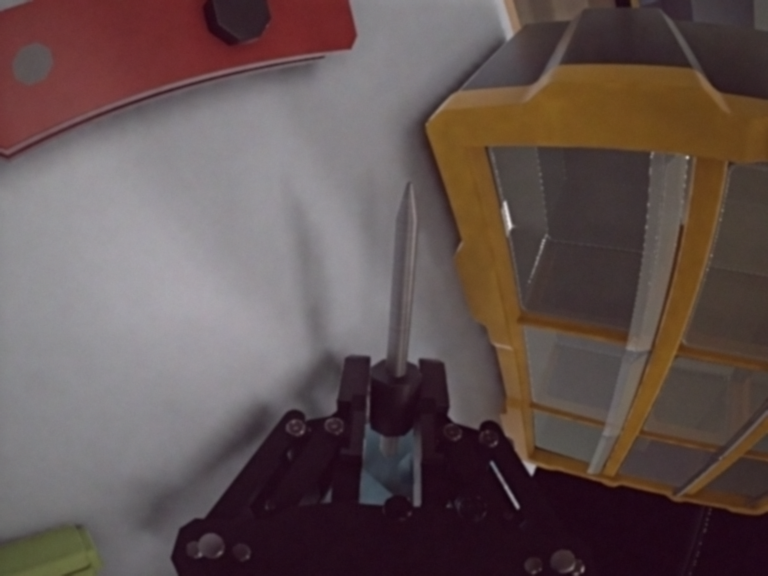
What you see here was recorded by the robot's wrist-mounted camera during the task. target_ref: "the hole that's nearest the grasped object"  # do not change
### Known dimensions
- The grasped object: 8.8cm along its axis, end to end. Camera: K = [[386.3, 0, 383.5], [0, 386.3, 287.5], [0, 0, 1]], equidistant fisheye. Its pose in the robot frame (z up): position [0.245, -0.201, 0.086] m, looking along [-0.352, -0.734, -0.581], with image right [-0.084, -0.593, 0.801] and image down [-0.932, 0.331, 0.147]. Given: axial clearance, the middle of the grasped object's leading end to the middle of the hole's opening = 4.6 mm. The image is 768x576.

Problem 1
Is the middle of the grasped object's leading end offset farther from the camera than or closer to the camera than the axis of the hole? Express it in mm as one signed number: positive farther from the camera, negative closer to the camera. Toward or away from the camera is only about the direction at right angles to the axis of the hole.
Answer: 4
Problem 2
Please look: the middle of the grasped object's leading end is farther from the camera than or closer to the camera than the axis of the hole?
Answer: Farther
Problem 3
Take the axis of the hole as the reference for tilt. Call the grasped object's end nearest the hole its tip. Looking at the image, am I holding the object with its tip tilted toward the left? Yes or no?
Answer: Yes
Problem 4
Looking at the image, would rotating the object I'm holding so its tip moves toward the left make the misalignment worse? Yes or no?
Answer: Yes
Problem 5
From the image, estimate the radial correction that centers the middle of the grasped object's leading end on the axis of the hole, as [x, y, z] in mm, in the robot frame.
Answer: [0.0, -4.2, 11.5]
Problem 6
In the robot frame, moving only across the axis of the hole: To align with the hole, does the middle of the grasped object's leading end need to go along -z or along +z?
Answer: +z
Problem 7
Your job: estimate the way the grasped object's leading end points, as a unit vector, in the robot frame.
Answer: [-0.99, 0.07, -0.12]
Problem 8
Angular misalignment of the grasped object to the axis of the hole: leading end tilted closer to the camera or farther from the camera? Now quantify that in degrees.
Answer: Farther, 1 degree
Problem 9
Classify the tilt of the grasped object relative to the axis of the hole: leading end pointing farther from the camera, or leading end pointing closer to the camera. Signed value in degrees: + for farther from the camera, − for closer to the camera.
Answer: 1
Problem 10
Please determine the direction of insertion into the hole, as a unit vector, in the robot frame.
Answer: [-1.00, 0.00, 0.00]
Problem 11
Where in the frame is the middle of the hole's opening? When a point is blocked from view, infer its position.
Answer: (424, 468)
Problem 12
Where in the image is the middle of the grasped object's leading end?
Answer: (388, 454)
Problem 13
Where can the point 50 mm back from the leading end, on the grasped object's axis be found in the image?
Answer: (399, 324)
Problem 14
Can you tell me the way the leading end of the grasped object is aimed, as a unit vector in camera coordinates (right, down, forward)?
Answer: [-0.05, 0.93, 0.37]
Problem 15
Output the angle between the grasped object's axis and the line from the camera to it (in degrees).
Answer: 44 degrees
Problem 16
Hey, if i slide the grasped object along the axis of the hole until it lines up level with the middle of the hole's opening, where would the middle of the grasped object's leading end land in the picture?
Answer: (389, 463)
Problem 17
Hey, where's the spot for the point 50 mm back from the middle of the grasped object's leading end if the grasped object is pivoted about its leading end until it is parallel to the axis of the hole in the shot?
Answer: (374, 323)
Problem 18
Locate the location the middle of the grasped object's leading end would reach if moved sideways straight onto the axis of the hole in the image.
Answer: (424, 459)
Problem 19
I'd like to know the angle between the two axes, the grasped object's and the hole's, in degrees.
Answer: 8 degrees
